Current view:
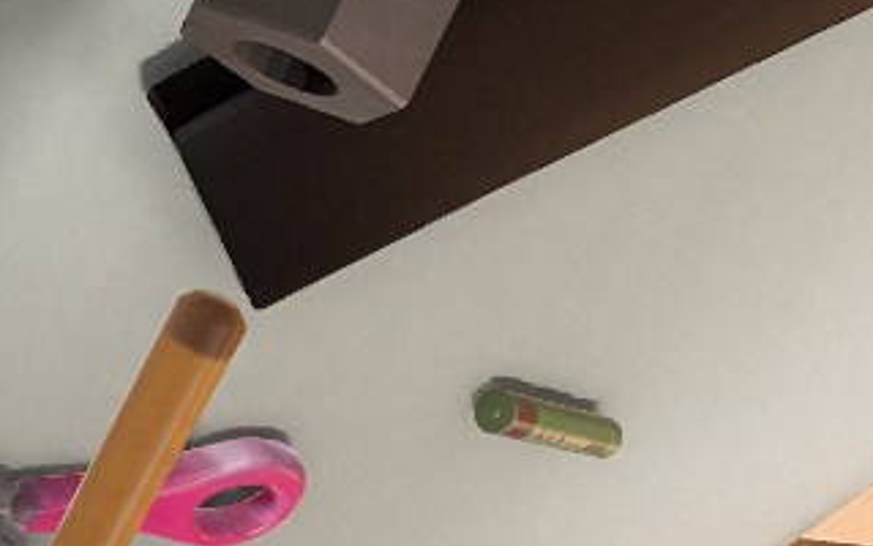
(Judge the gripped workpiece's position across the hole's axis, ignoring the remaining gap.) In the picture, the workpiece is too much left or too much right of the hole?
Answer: Too much right

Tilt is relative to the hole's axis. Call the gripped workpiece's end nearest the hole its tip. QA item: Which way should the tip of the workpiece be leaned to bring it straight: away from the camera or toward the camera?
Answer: The tip should be leaned 15° away from the camera.

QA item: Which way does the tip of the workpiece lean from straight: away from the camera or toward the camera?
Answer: The tip leans 15° toward the camera.

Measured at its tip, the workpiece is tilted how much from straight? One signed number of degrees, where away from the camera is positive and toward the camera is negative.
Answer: -15°

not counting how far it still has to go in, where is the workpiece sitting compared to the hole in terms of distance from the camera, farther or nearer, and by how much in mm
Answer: nearer, 2.0 mm

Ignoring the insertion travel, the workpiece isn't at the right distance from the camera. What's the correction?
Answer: Move it farther from the camera.

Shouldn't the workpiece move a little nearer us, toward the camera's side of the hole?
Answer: No
